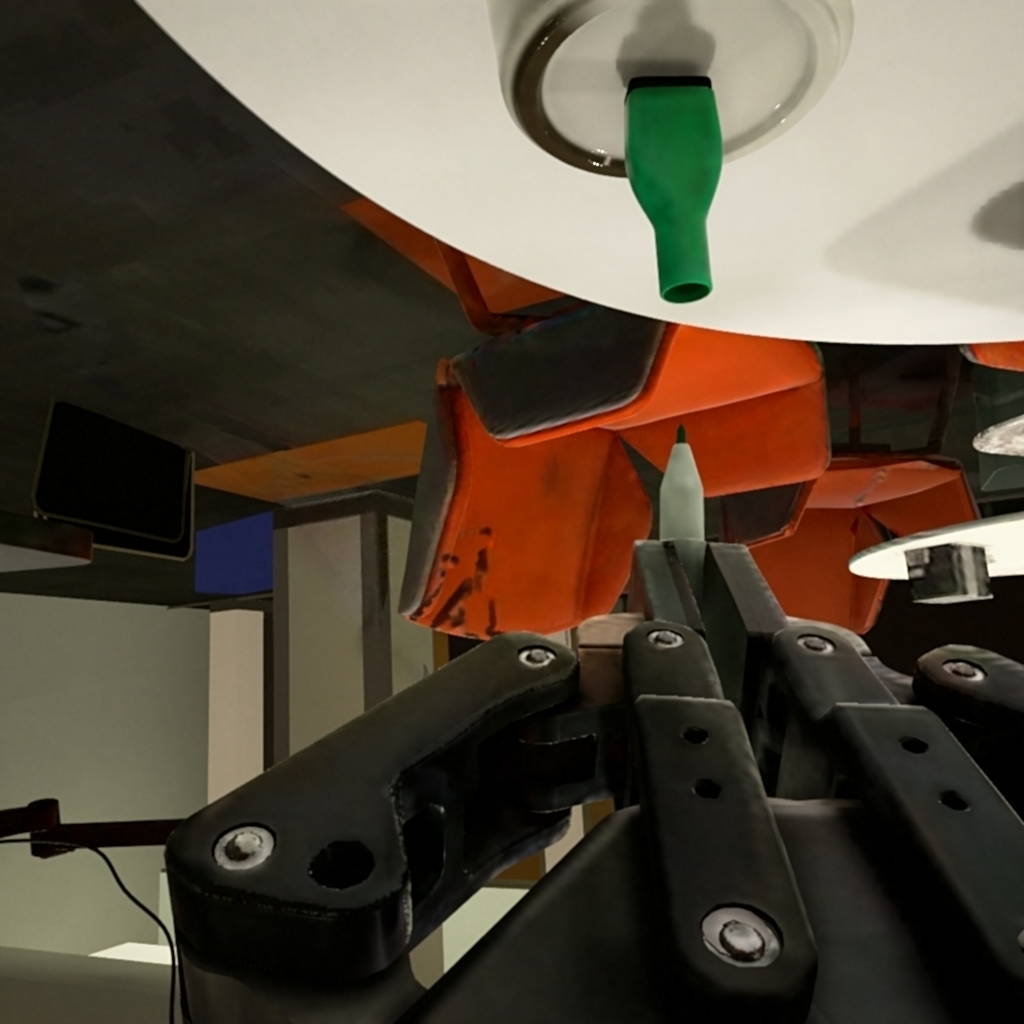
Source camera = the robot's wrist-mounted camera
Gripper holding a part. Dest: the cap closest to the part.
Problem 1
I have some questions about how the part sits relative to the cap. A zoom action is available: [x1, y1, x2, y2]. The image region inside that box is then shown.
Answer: [470, 230, 840, 600]
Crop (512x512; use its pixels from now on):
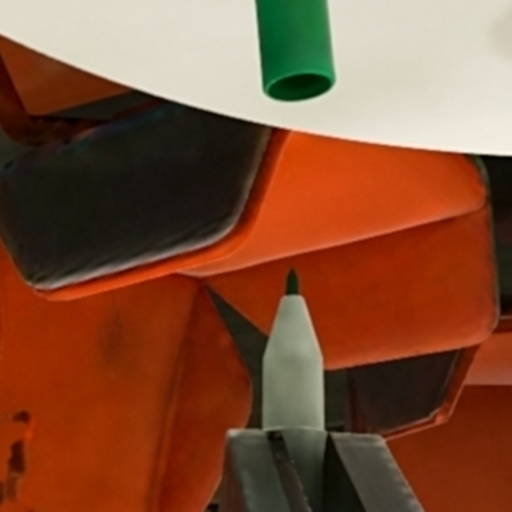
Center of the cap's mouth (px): [299, 87]
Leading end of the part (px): [292, 264]
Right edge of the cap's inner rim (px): [331, 83]
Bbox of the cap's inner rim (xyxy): [267, 73, 331, 101]
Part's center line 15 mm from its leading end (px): [292, 365]
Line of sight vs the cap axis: 66°
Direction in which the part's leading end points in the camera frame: [0.03, -0.98, 0.21]
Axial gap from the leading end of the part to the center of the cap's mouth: 27.0 mm
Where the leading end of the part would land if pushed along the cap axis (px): [276, 91]
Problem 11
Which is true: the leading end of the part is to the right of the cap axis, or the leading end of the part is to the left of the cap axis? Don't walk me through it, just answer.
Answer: Left
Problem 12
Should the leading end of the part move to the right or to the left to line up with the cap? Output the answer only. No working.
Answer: Right
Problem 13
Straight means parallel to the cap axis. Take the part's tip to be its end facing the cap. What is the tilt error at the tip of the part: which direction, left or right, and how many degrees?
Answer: Right, 4°
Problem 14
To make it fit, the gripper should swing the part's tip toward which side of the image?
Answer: Left
